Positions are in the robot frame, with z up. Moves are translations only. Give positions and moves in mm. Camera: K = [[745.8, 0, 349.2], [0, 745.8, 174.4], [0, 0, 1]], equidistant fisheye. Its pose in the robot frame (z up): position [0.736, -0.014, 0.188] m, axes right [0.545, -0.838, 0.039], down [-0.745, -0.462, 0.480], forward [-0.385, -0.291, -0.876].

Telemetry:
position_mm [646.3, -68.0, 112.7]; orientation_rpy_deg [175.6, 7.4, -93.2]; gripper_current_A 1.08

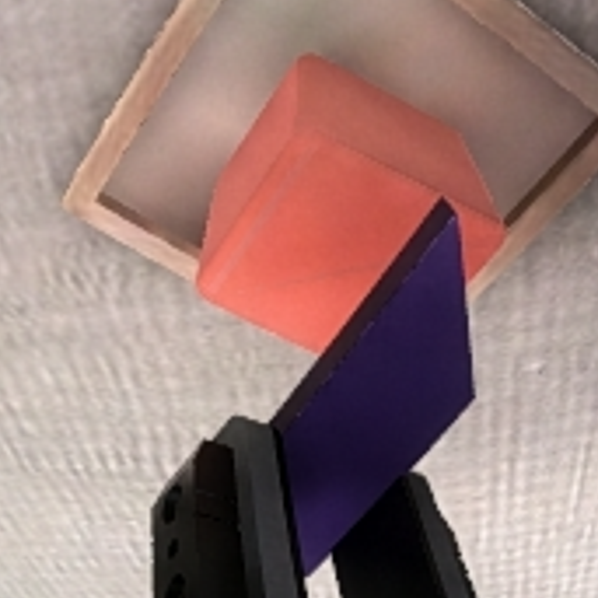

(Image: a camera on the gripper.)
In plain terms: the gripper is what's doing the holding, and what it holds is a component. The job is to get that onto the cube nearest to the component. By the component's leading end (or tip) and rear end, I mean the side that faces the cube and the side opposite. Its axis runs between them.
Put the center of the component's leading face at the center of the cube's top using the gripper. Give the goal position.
[641.3, -71.0, 65.4]
